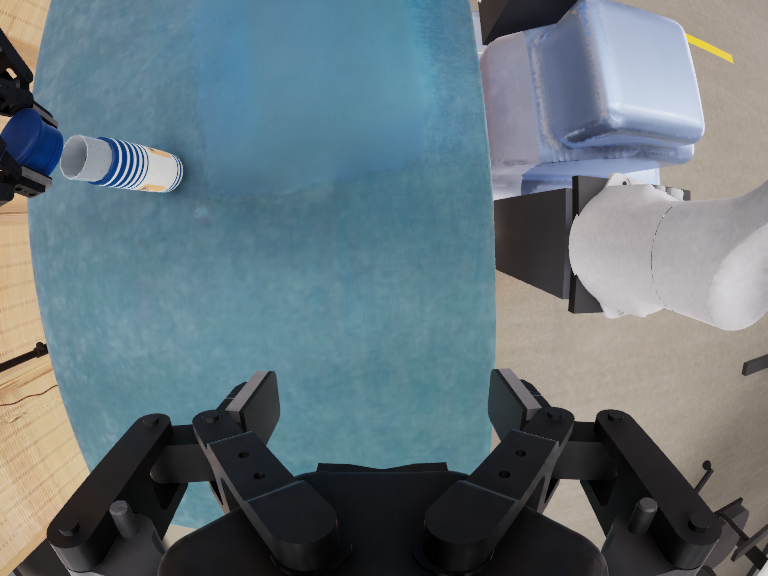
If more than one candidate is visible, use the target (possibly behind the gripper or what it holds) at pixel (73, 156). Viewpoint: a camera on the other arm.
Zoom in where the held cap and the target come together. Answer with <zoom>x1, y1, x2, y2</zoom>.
<zoom>0, 90, 140, 230</zoom>
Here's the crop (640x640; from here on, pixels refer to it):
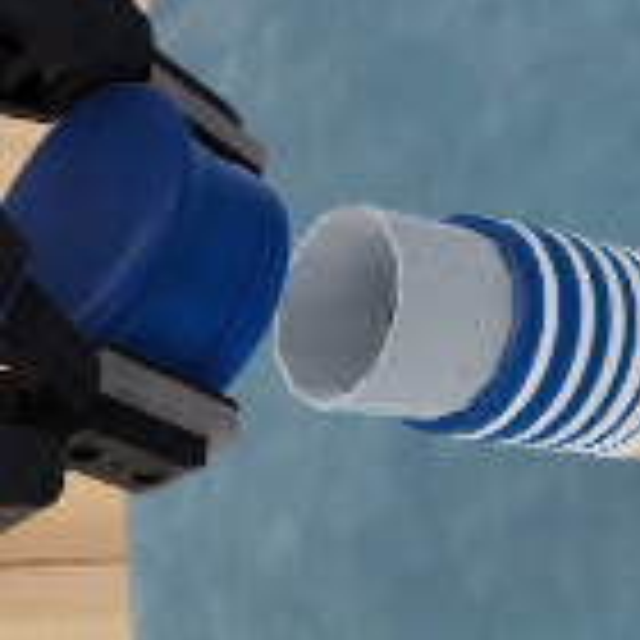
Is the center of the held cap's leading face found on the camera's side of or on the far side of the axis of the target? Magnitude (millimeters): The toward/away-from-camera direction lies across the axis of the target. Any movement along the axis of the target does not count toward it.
3.4 mm to the camera's side
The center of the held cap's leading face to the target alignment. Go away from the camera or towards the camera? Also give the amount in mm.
3.4 mm away
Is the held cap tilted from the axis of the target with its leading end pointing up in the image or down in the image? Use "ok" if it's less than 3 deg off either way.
down
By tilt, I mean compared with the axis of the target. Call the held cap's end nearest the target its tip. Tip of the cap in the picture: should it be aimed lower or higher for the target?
higher
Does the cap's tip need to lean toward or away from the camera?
It needs to lean toward the camera.
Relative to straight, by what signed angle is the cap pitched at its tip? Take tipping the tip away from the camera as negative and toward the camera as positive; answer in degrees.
-5.6°
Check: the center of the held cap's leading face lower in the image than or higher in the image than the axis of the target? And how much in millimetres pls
2.2 mm lower
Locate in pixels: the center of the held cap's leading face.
x=196, y=297
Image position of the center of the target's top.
x=335, y=305
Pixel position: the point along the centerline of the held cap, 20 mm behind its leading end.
x=130, y=256
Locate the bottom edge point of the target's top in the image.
x=315, y=408
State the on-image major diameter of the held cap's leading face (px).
269
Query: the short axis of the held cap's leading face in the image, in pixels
150
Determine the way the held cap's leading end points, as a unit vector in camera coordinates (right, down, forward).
[-0.16, 0.06, 0.98]
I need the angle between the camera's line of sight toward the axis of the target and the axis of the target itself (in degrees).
48.2
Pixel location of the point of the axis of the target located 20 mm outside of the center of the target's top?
x=266, y=294
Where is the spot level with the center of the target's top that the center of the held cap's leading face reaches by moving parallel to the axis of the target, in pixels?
x=343, y=318
